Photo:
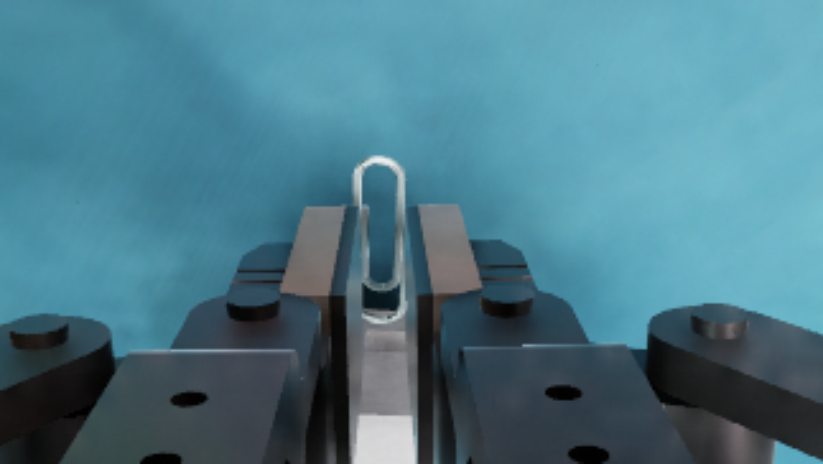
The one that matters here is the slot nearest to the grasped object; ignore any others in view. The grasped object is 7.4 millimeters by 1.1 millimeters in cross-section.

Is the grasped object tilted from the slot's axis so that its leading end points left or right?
right

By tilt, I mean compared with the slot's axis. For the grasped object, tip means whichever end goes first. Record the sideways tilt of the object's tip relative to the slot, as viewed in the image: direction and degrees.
Right, 13°

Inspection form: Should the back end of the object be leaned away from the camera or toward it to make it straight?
The back end should be leaned 4° toward the camera.

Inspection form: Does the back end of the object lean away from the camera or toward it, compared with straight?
The back end leans 4° away from the camera.

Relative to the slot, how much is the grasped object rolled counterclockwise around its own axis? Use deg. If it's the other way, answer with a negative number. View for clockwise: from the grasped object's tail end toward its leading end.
-14

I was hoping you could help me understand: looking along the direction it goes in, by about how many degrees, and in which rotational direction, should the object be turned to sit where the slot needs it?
14° counterclockwise

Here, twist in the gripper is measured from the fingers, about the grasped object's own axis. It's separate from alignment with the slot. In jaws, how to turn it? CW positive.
-6°

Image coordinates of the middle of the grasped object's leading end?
(378, 322)

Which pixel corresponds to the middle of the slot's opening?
(399, 341)

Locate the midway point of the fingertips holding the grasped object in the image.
(384, 298)

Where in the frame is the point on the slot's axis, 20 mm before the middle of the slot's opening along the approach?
(437, 248)

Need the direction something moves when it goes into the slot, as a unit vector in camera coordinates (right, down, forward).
[-0.24, 0.59, 0.77]

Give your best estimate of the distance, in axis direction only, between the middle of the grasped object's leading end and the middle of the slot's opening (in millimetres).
3.0 mm

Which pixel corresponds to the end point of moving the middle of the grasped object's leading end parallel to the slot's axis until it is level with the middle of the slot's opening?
(374, 335)

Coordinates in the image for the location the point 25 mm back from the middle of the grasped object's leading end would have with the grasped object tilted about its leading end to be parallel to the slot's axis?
(424, 198)
